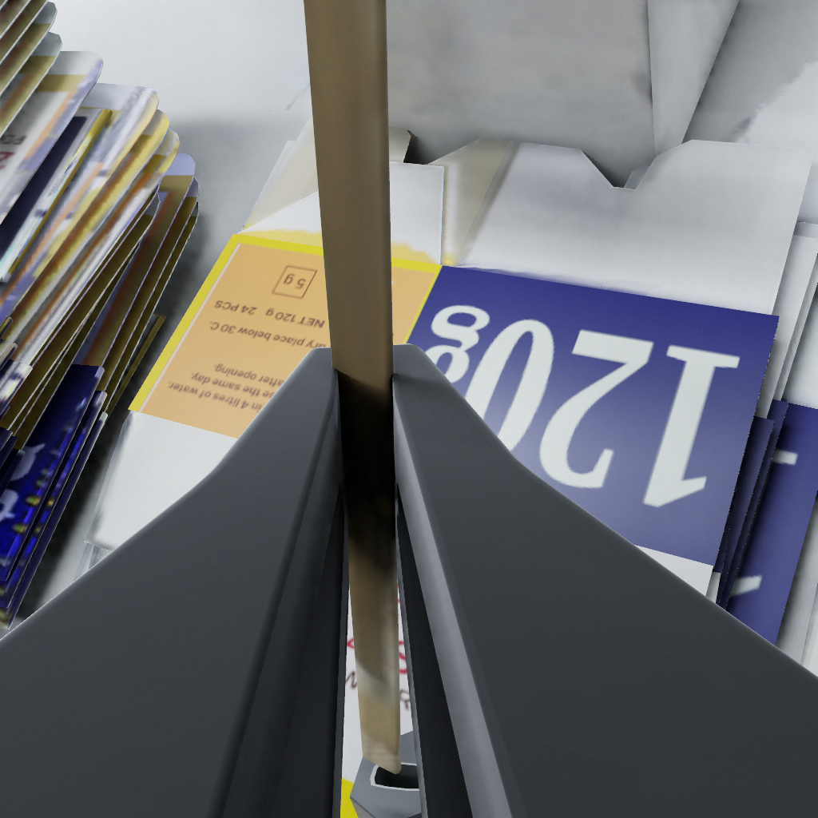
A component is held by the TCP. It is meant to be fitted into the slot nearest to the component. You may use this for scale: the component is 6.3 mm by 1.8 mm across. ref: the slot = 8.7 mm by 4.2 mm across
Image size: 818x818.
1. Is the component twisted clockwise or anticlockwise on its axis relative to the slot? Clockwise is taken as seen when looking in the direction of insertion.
clockwise
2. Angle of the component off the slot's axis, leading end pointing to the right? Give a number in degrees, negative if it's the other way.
-9
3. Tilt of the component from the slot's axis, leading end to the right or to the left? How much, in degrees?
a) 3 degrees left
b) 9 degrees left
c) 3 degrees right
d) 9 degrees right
b
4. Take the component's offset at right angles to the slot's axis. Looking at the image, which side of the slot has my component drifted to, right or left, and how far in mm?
Left, 1.9 mm
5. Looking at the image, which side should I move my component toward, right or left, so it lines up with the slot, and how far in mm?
Right, 1.9 mm
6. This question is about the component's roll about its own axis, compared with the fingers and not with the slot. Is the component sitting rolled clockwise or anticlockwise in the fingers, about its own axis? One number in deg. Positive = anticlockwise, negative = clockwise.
-32
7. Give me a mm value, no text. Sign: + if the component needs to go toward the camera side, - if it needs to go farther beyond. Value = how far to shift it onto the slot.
-5.8
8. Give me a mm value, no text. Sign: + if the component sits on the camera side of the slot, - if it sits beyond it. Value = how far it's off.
5.8
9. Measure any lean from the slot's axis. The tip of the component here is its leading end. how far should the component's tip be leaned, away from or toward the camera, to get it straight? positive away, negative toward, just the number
-12°
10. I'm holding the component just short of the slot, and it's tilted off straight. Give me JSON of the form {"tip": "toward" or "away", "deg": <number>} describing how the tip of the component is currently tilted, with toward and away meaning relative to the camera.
{"tip": "away", "deg": 12}
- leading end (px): (381, 760)
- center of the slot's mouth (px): (400, 775)
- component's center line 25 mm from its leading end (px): (377, 667)
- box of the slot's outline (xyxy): [374, 763, 427, 788]
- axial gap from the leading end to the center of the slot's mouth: 12.7 mm
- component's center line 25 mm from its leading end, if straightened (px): (338, 646)
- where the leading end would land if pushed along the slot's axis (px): (400, 810)
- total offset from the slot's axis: 6.1 mm
